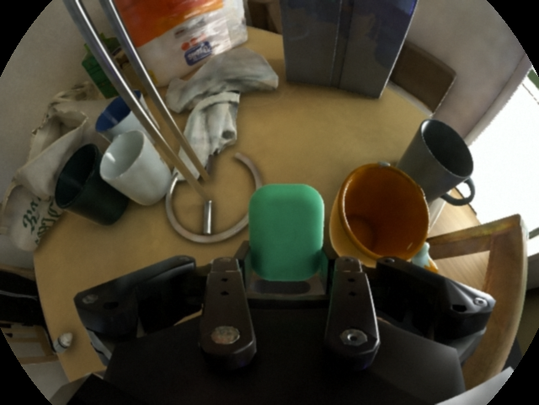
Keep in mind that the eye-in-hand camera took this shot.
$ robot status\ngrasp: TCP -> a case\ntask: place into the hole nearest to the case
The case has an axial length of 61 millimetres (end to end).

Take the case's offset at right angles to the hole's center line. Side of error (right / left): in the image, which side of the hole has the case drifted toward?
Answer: Right
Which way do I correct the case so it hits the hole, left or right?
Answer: left
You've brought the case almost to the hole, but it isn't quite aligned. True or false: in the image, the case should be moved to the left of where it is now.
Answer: True
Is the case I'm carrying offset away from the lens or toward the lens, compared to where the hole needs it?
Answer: It's offset toward the lens.
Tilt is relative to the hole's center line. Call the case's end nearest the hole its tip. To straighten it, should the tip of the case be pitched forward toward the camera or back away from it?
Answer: The tip should be pitched forward toward the camera.
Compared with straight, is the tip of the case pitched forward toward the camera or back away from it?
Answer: The tip is pitched back away from the camera.
